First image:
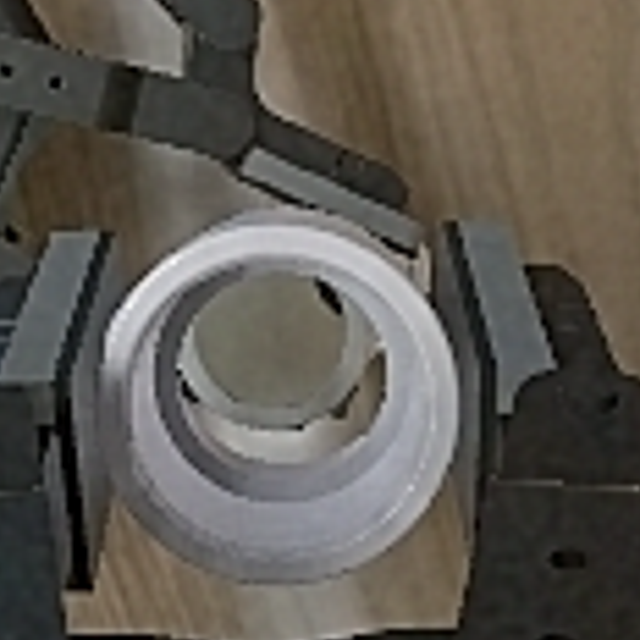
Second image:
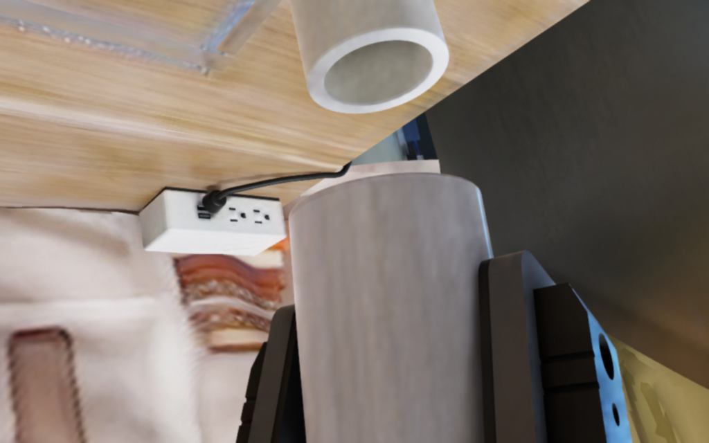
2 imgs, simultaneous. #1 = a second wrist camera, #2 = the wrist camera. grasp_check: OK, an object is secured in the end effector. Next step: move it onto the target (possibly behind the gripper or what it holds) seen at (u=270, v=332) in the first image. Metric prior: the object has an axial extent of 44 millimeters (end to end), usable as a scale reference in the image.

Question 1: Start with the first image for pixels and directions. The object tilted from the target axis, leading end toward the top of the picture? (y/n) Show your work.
Leading end at (287, 349)
30 mm back along its center line: (280, 386)
If it were straight, that would be at (253, 374)
The difference has a component of 11.9 px toward the bottom of the picture
At about 9.95 px/mm, that's 11.9 / 9.95 = 1.2 mm
Its rear end leans asin(1.2 / 30) = 2° that way, so its leading end points toward the top of the picture
Answer: Yes
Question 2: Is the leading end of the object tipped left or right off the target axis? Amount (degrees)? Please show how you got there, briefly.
Leading end at (287, 349)
30 mm back along its center line: (280, 386)
If it were straight, that would be at (253, 374)
The difference has a component of 26.7 px right
At about 9.93 px/mm, that's 26.7 / 9.93 = 2.7 mm
Its rear end leans asin(2.7 / 30) = 5° that way, so its leading end points left
Answer: Left, 5°
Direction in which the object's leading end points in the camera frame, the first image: [0.04, -0.10, 0.99]
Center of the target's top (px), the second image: (378, 76)
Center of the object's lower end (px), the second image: (384, 208)
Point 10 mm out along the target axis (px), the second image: (390, 124)
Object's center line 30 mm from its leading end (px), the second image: (407, 383)
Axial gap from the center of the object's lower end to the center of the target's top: 24.7 mm
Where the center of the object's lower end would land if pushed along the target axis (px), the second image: (355, 88)
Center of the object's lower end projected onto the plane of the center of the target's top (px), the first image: (307, 334)
